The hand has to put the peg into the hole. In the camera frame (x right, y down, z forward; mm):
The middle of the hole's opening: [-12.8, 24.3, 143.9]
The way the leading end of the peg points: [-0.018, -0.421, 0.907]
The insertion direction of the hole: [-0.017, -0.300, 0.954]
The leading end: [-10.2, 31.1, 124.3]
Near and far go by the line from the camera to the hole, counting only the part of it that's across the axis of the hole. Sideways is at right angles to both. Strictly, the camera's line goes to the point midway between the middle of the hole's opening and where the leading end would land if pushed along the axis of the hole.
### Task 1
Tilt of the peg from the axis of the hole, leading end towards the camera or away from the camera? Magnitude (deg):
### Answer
towards, 7 degrees
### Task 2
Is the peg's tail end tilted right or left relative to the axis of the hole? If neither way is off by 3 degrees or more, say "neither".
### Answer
neither
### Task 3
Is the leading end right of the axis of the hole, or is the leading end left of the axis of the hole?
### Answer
right
